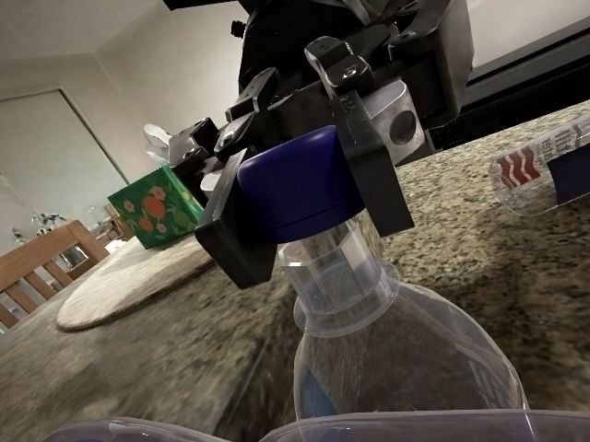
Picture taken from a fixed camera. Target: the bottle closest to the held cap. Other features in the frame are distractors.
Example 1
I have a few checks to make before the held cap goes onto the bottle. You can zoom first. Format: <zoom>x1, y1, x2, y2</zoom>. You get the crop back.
<zoom>210, 120, 410, 320</zoom>
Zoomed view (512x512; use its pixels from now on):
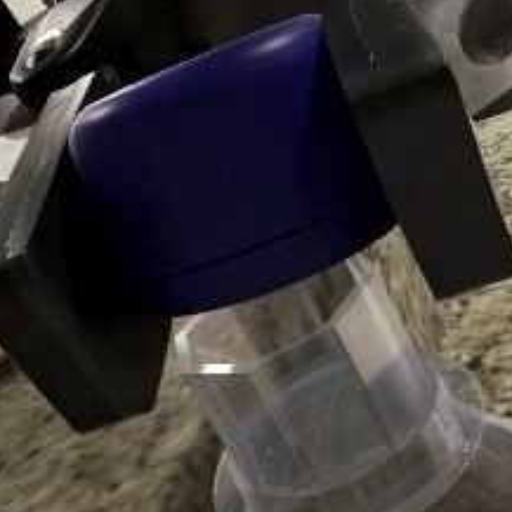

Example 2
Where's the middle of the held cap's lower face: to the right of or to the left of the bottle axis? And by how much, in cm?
0.3 cm right

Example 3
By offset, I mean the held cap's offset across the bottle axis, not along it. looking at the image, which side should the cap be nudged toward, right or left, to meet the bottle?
left

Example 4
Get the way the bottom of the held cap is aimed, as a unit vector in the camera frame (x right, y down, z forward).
[0.38, 0.90, 0.20]

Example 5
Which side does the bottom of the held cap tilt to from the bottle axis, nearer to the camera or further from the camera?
Nearer

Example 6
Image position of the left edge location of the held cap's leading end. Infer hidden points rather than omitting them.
x=141, y=307

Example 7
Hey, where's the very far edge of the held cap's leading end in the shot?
x=257, y=230

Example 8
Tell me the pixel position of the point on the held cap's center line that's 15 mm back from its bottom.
x=217, y=115

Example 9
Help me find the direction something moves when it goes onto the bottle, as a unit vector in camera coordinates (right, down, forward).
[0.46, 0.83, 0.32]

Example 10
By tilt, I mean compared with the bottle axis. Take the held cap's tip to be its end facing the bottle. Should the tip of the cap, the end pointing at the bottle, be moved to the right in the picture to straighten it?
Yes

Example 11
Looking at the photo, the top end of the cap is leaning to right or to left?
right

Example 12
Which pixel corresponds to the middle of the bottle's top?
x=269, y=306

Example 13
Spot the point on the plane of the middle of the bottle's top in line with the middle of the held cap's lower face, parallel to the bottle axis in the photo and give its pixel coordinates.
x=297, y=298

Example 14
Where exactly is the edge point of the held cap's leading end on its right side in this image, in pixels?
x=406, y=197

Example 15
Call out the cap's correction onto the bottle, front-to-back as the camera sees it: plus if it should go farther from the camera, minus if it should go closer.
+1 mm

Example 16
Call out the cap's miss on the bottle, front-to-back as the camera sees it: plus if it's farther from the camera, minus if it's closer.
-1 mm

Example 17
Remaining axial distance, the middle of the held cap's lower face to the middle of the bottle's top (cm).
0.6 cm
